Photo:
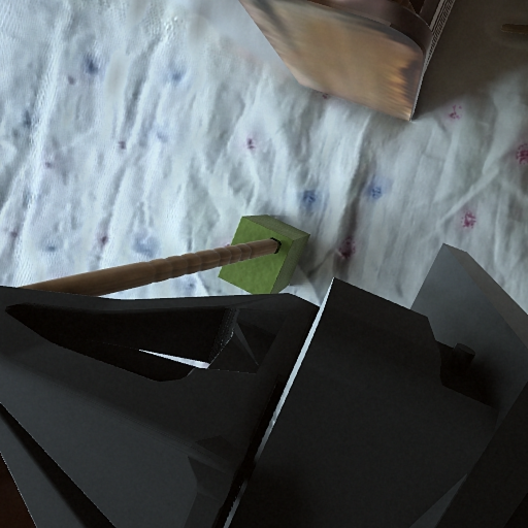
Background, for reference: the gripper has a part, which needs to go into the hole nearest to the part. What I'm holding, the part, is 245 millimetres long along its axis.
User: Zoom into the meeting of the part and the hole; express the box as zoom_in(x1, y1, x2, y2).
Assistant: zoom_in(220, 180, 330, 290)
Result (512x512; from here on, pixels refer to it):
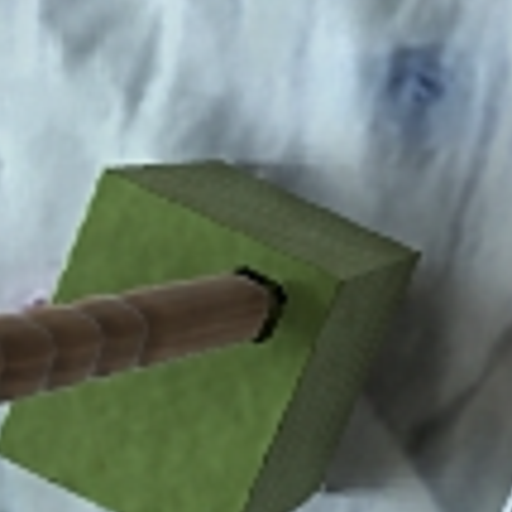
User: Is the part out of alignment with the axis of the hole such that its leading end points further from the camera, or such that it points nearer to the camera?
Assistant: Nearer
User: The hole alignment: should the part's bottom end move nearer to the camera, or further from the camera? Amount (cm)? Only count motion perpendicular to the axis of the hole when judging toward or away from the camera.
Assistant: 0.01 cm nearer
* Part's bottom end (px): (241, 306)
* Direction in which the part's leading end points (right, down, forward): [0.46, -0.13, 0.88]
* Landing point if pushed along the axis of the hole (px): (248, 304)
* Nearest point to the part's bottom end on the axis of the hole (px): (242, 307)
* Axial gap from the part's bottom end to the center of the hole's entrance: 0.34 cm
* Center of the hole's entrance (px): (249, 305)
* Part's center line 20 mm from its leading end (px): (157, 325)
